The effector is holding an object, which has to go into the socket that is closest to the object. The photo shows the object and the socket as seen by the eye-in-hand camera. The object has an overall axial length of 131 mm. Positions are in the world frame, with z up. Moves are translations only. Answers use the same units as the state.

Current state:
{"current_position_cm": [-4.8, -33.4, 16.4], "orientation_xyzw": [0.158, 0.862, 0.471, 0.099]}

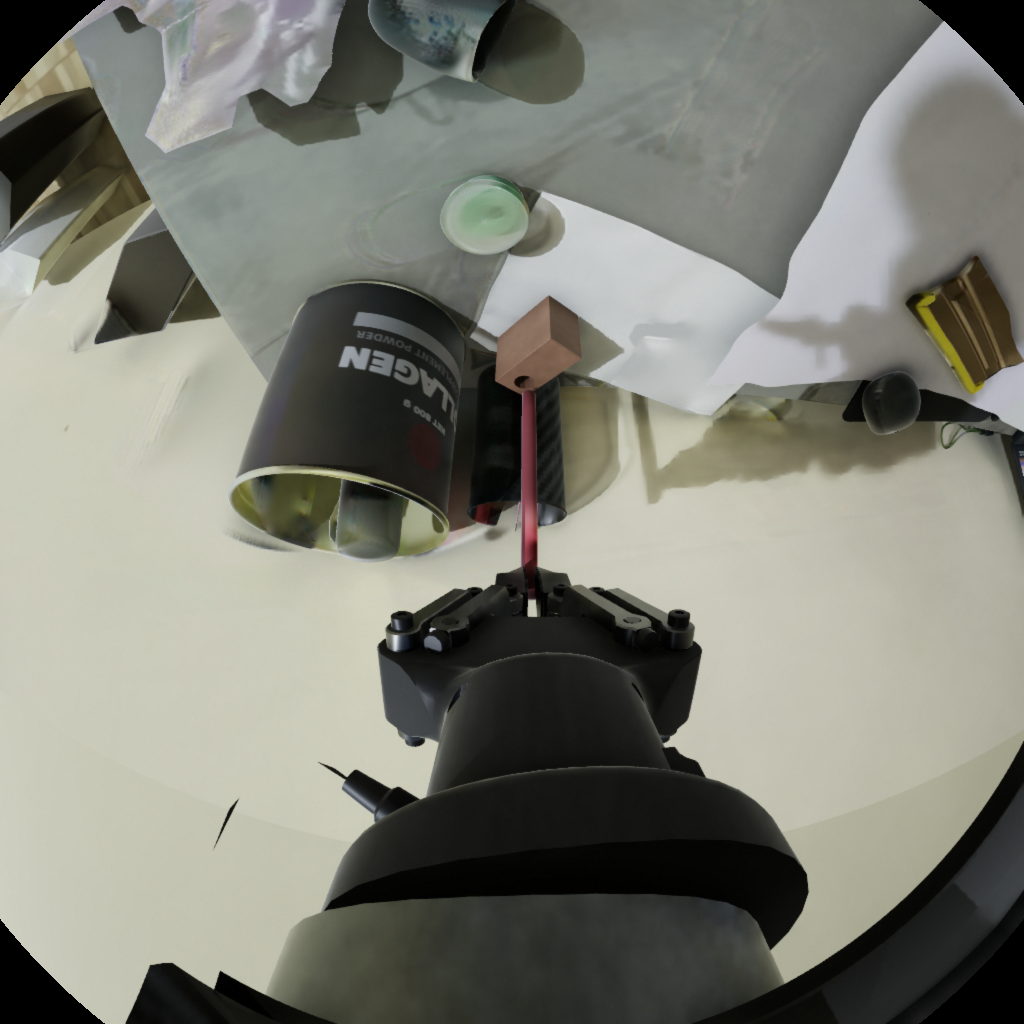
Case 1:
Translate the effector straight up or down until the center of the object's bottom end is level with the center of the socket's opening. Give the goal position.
[-4.8, -33.4, 15.7]

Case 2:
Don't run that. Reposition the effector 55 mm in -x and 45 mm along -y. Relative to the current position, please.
[-5.5, -4.5, 0.0]
